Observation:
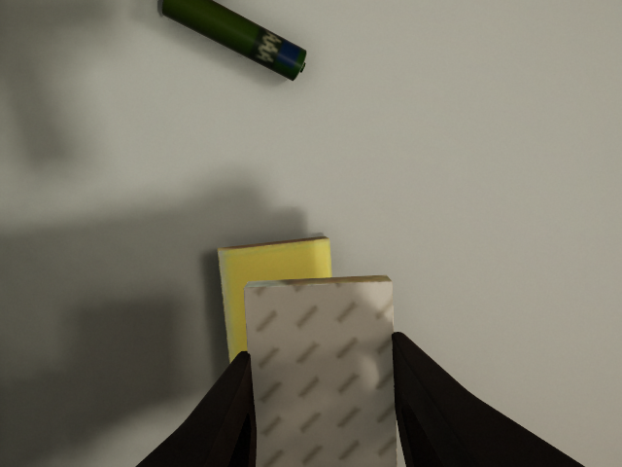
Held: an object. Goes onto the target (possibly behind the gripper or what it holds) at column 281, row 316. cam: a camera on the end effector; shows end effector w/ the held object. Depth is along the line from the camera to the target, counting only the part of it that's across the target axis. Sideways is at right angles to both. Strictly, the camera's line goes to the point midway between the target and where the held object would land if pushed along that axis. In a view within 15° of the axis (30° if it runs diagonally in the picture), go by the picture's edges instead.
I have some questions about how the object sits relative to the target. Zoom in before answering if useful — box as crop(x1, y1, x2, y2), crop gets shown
crop(120, 107, 480, 467)
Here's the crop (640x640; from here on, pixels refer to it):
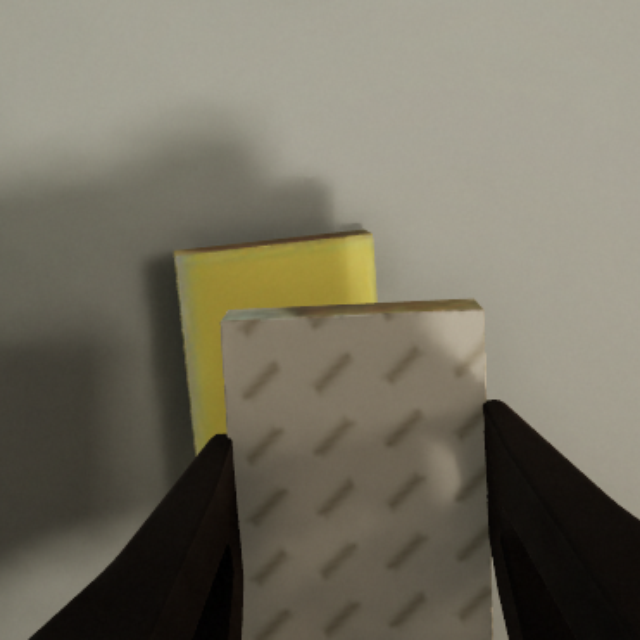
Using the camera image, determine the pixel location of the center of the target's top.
x=287, y=372
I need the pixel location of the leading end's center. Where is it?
x=358, y=468
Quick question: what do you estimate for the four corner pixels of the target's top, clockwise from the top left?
x=174, y=259, x=373, y=236, x=388, y=473, x=200, y=509
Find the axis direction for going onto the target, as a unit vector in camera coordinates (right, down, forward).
[-0.24, -0.14, 0.96]
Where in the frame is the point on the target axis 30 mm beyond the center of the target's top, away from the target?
x=321, y=435
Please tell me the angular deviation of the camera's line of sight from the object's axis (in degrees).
23 degrees
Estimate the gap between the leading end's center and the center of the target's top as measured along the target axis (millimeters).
37.5 mm
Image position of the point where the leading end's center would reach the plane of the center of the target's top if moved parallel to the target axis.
x=307, y=383
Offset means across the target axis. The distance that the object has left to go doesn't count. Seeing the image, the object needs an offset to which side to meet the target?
The left
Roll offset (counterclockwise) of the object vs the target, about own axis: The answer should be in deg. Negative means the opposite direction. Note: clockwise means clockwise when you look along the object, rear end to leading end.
-2
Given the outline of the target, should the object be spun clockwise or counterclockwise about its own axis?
counterclockwise
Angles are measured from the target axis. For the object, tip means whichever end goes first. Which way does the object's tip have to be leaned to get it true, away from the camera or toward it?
Toward
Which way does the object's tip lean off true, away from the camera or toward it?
Away
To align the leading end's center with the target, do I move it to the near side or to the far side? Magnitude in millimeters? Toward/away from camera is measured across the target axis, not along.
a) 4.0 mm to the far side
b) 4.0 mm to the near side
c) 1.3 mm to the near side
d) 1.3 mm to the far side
b
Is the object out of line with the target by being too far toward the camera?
No
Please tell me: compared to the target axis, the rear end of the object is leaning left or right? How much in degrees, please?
left, 11 degrees
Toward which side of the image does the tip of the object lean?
Right
